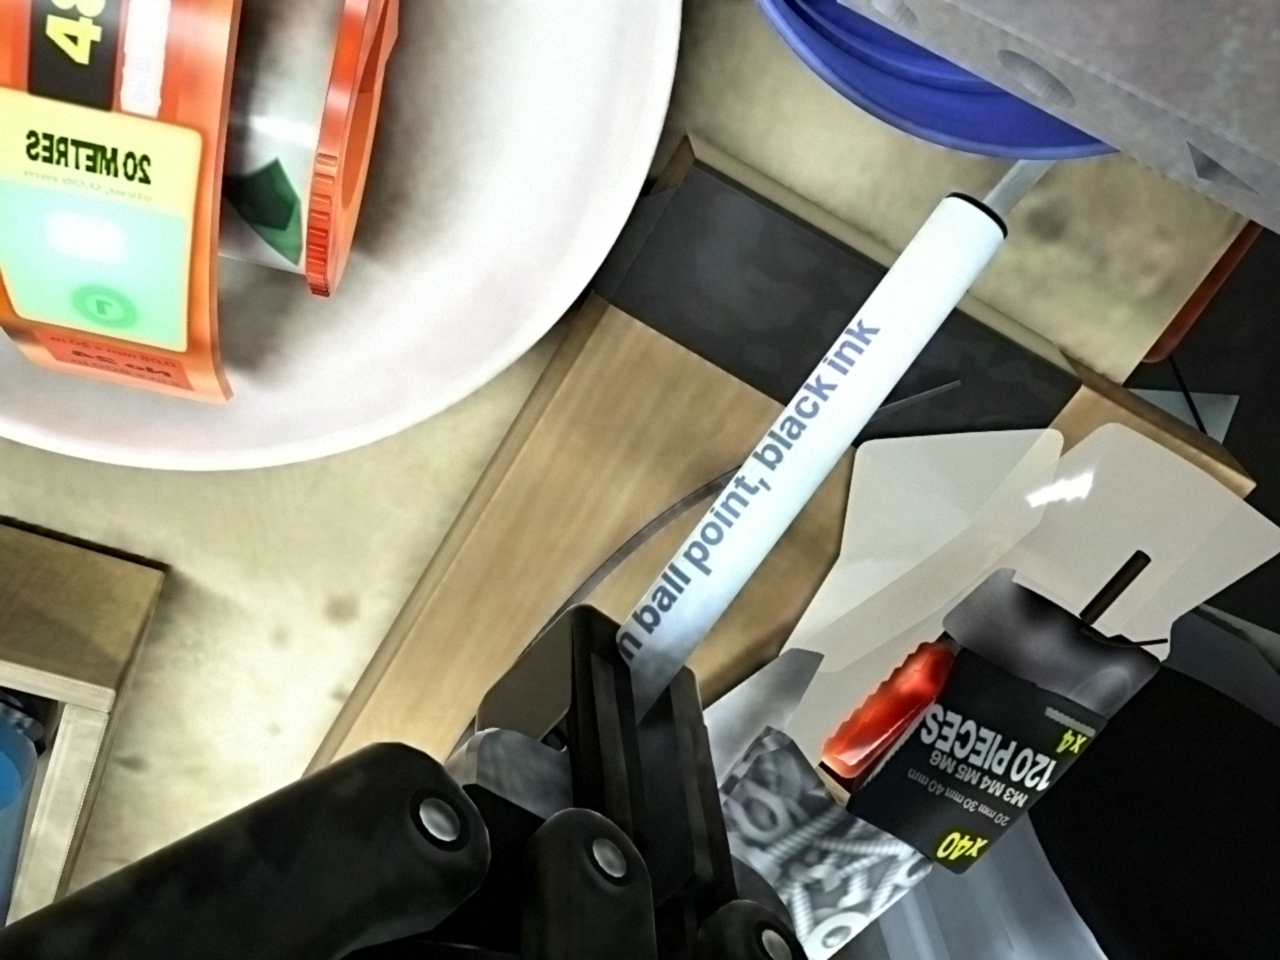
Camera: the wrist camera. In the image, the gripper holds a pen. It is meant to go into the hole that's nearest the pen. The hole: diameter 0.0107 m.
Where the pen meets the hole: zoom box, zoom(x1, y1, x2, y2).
zoom(710, 0, 1280, 570)
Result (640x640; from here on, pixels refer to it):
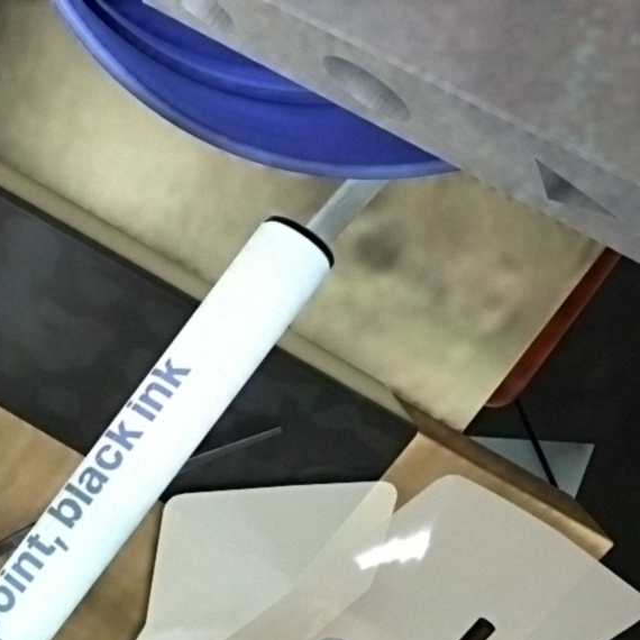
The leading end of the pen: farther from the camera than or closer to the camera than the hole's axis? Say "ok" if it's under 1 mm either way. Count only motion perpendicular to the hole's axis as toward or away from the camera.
ok
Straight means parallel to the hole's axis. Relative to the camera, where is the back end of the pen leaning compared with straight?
Toward the camera
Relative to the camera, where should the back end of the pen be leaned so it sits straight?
Away from the camera
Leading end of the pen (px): (303, 237)
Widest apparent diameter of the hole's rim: 106 px
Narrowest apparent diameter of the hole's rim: 29 px
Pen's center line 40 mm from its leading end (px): (66, 551)
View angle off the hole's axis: 75 deg
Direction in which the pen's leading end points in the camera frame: [0.60, -0.80, -0.05]
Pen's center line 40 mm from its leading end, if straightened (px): (66, 549)
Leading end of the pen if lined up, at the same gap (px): (271, 215)
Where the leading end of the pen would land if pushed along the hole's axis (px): (399, 111)
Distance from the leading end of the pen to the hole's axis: 4 mm
